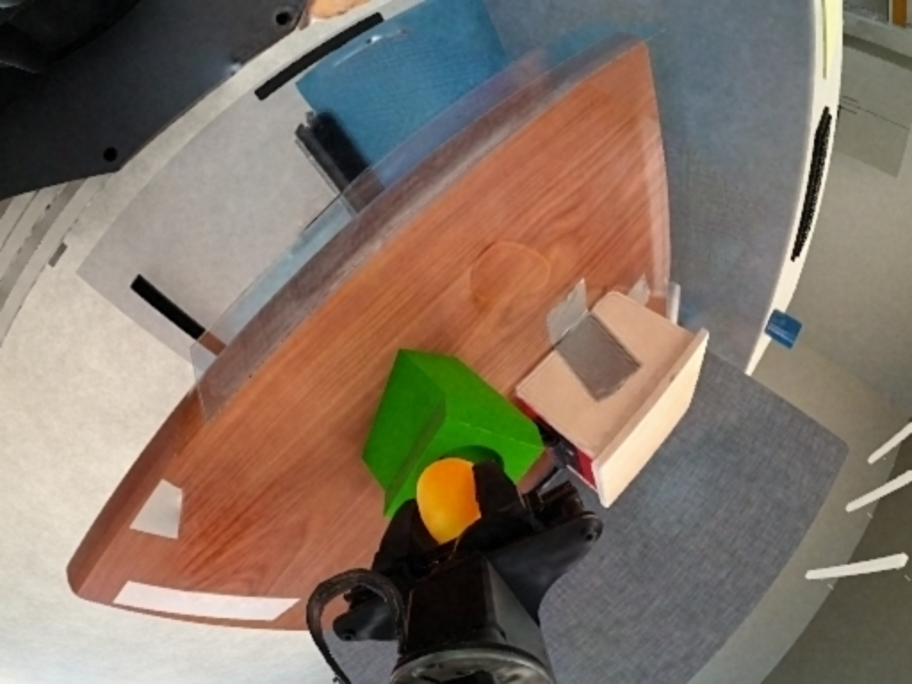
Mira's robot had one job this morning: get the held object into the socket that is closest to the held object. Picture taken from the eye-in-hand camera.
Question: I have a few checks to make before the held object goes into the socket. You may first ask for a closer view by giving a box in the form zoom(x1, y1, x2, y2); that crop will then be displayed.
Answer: zoom(370, 410, 560, 600)
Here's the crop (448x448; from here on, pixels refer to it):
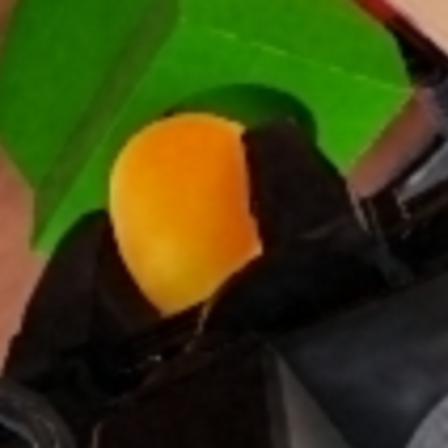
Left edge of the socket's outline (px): (150, 152)
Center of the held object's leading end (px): (194, 189)

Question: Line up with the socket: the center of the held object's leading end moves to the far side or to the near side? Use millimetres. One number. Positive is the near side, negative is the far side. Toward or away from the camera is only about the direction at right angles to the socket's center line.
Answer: 1

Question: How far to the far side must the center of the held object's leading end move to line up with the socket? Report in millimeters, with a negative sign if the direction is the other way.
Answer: -1
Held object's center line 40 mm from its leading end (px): (193, 284)
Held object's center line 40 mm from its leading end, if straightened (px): (209, 351)
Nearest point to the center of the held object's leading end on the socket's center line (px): (240, 181)
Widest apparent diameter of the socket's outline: 169 px
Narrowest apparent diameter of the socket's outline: 111 px
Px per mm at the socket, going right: 4.7

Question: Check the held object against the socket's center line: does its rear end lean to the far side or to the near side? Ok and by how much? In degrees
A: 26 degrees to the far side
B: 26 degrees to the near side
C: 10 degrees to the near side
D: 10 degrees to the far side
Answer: B
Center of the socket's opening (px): (234, 143)

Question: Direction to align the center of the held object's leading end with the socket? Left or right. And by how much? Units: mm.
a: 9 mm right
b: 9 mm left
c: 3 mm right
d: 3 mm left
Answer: a
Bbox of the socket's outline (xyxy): [150, 84, 318, 196]
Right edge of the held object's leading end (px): (278, 180)
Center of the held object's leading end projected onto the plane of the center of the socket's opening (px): (191, 150)
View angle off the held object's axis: 25 degrees
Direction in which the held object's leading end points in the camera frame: [0.00, -0.06, 1.00]
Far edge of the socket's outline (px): (239, 195)
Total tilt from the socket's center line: 26 degrees
